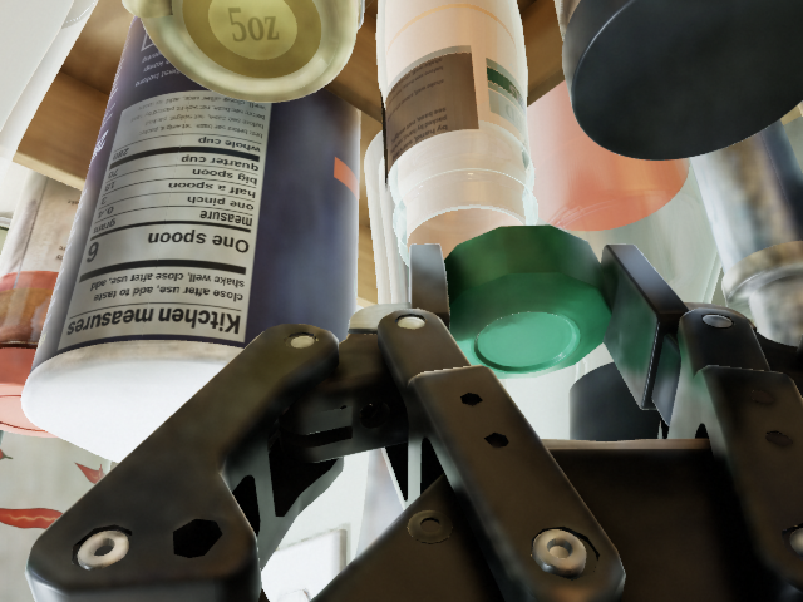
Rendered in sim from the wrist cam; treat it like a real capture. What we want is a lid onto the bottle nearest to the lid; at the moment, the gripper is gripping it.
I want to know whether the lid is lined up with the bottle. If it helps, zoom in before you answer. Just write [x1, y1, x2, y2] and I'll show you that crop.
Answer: [310, 40, 730, 460]
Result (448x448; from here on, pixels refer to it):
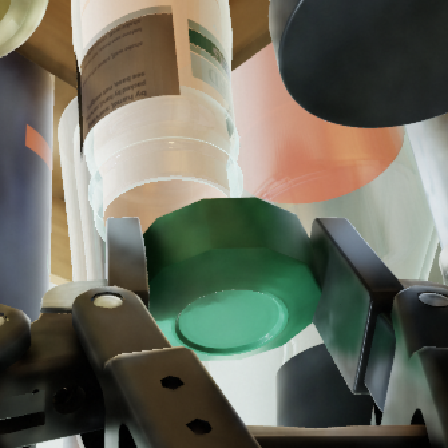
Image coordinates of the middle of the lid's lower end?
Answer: x=218, y=261
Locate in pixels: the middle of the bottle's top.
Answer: x=167, y=221
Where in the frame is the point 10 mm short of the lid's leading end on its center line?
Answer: x=224, y=295
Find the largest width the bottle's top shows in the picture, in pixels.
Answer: 148
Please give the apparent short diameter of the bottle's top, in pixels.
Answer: 84
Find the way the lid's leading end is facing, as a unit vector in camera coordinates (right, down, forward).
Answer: [-0.02, -0.77, 0.64]
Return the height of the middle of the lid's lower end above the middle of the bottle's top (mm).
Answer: 12
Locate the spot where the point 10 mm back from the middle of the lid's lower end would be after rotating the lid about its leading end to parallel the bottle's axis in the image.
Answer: x=223, y=299
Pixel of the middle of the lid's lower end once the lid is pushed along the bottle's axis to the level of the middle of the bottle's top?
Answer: x=213, y=216
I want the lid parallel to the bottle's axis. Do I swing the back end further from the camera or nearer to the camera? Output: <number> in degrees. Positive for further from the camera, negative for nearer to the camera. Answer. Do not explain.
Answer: 9
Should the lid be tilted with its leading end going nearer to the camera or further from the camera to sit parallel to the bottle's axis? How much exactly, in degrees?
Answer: 9 degrees nearer
